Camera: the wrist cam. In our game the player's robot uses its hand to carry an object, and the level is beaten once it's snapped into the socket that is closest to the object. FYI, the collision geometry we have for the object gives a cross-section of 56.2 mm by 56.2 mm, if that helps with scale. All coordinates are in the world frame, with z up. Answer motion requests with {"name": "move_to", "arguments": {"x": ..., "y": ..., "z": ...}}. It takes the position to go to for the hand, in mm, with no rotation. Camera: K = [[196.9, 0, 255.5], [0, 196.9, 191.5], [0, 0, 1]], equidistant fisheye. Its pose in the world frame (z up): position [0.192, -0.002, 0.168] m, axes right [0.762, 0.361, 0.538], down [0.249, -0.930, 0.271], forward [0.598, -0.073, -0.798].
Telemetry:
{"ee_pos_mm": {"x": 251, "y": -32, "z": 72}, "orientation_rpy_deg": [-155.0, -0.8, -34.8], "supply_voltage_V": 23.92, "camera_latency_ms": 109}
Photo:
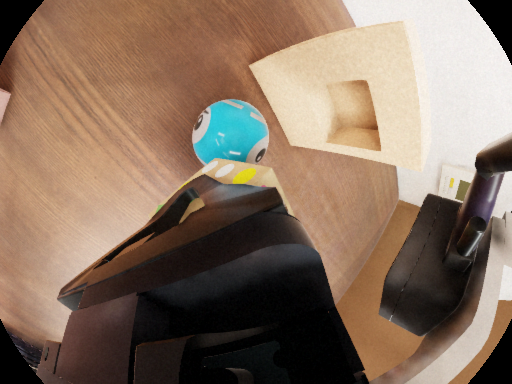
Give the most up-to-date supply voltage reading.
23.92 V

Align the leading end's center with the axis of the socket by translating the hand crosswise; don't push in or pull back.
{"name": "move_to", "arguments": {"x": 248, "y": -30, "z": 76}}
